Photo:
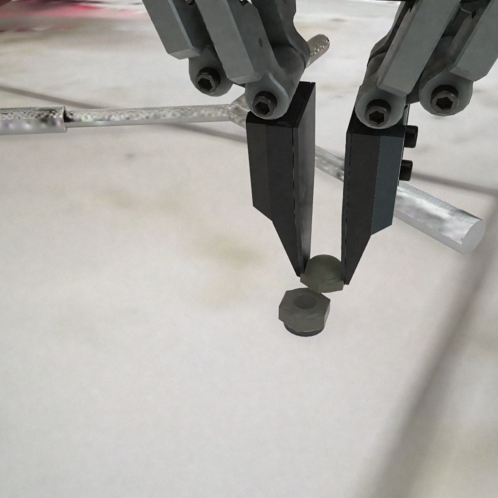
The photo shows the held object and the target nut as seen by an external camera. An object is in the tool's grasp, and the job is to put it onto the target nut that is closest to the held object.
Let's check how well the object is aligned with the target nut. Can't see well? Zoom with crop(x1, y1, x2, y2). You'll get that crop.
crop(250, 210, 410, 370)
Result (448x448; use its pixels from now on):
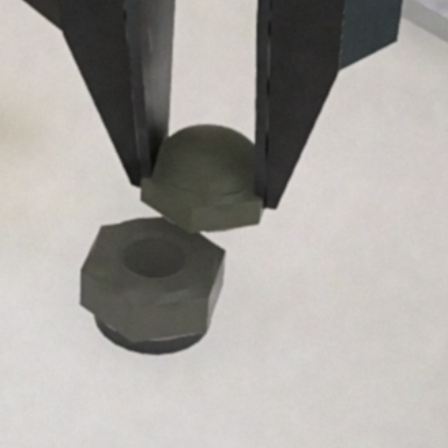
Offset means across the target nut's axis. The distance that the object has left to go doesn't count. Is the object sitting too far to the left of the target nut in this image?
No
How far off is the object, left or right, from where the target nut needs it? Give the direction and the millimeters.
5.1 mm right
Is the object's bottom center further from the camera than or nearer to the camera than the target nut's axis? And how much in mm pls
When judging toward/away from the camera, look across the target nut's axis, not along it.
further, 6.5 mm
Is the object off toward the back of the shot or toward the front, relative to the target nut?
Toward the back
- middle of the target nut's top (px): (154, 253)
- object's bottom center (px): (206, 198)
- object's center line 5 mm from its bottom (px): (209, 161)
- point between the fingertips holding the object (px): (209, 190)
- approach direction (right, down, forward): [0.01, 0.83, 0.56]
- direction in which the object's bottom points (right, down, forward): [0.01, 0.83, 0.56]
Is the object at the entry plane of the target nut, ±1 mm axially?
no
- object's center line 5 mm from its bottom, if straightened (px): (209, 161)
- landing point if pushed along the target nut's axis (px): (204, 220)
